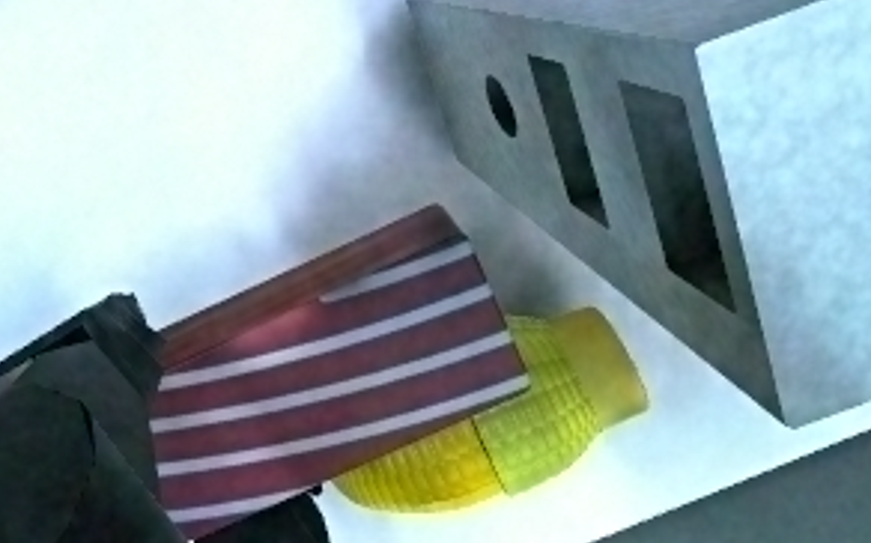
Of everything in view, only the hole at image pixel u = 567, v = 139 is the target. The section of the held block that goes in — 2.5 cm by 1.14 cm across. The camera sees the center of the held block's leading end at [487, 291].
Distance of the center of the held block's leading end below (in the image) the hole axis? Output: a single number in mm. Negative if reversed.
15.8
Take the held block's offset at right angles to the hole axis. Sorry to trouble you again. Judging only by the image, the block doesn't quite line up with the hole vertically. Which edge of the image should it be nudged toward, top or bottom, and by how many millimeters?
Top, 15.8 mm
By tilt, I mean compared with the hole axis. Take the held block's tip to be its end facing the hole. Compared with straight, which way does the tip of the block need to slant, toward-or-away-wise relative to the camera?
Away from the camera
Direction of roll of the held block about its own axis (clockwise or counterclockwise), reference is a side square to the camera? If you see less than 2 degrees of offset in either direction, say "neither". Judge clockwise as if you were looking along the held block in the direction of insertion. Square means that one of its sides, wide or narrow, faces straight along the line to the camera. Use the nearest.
Clockwise
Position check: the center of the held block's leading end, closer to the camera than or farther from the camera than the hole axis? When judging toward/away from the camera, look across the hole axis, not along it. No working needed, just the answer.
Closer
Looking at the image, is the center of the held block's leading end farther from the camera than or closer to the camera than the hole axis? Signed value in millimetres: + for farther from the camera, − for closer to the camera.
-6.4
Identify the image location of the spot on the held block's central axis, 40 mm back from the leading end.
[220, 412]
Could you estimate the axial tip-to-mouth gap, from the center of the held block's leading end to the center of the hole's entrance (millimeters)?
21.1 mm
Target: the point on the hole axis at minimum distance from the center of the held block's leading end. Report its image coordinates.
[434, 188]
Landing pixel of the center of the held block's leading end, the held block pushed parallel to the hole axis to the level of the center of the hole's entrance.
[633, 237]
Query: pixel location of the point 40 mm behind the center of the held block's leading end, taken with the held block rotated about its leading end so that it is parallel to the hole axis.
[209, 393]
